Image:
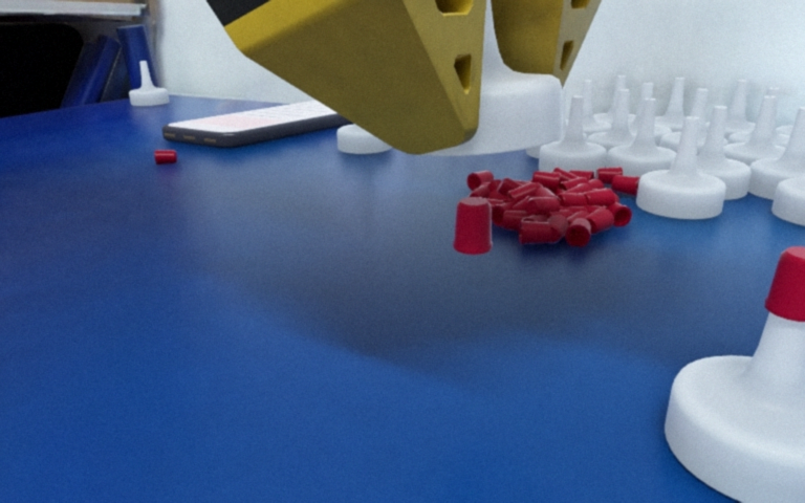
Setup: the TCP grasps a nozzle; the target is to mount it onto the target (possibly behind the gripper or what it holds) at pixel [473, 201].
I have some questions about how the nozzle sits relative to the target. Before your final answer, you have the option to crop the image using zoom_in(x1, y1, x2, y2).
zoom_in(390, 30, 600, 240)
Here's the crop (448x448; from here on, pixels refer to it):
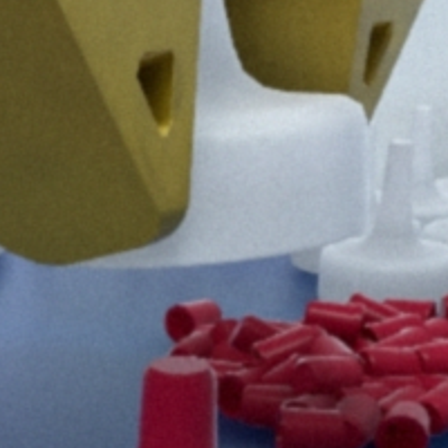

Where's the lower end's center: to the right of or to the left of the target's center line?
right

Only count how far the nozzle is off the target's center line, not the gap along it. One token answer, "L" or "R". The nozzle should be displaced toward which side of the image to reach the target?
L

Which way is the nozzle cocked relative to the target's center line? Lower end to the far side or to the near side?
near side

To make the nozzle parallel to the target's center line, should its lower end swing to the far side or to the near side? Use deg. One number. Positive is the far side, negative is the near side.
3

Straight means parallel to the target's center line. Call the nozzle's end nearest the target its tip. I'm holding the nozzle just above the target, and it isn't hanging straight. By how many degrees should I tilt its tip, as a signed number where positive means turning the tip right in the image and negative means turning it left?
-5°
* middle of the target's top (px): [179, 364]
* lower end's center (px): [195, 235]
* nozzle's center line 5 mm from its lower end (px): [192, 182]
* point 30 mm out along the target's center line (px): [188, 45]
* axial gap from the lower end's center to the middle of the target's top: 12.6 mm
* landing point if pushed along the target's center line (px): [191, 361]
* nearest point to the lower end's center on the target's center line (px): [182, 238]
